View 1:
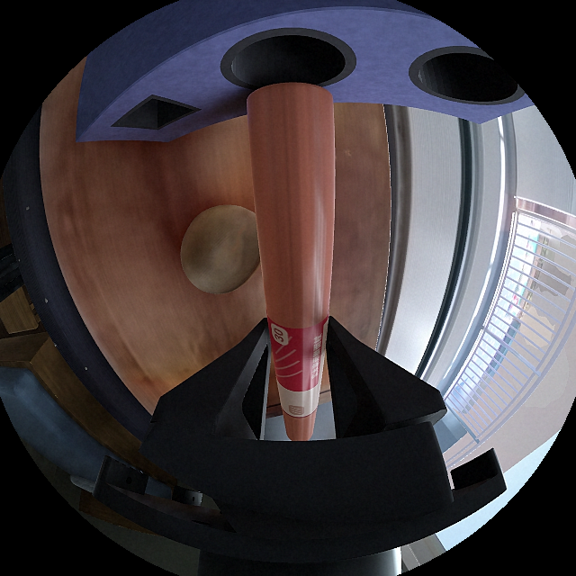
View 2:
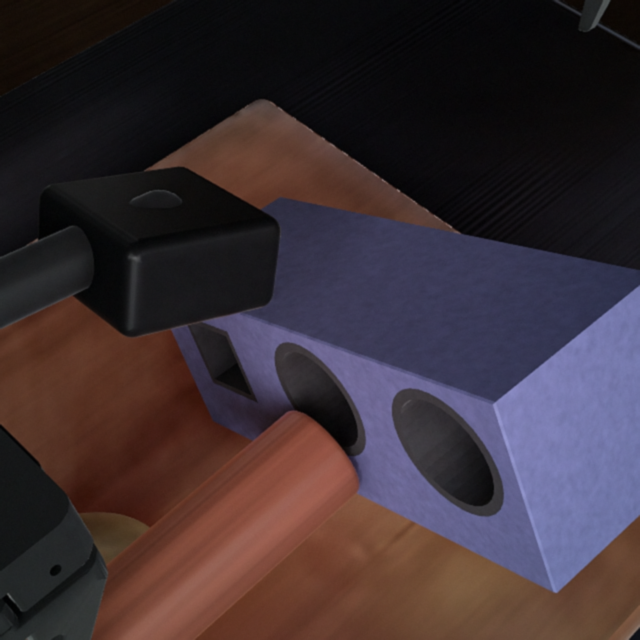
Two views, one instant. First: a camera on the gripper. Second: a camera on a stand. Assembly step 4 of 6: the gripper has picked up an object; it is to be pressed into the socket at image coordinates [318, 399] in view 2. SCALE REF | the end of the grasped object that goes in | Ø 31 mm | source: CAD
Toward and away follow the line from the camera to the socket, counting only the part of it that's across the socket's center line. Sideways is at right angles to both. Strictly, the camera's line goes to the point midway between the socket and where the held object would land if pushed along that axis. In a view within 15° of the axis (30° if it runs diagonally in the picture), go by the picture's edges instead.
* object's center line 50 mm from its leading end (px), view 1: [295, 218]
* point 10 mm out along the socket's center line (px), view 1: [290, 92]
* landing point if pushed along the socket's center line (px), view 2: [329, 446]
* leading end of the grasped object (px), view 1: [289, 95]
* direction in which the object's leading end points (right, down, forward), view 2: [0.73, -0.60, 0.34]
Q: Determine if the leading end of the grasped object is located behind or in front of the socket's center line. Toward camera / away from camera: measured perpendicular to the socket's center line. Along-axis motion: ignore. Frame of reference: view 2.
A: behind
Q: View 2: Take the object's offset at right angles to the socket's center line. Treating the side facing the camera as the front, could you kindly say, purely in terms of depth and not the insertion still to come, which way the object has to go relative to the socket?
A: Toward the front
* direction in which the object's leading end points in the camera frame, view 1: [-0.05, -0.84, -0.54]
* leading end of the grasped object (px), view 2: [325, 449]
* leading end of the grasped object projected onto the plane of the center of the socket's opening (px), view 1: [289, 91]
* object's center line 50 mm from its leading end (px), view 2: [194, 563]
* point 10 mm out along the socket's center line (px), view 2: [292, 419]
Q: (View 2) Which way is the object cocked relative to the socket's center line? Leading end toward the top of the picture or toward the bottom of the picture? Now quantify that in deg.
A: up, 4°
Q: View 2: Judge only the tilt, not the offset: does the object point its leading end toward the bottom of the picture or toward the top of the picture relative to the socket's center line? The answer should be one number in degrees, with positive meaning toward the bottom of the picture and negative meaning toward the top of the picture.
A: -4
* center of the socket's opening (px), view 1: [288, 66]
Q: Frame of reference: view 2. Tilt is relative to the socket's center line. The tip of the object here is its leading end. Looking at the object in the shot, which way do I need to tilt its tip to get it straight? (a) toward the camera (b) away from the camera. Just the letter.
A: b
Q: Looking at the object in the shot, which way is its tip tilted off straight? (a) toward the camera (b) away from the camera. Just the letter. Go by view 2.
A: a
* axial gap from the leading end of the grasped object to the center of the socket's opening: 2 mm
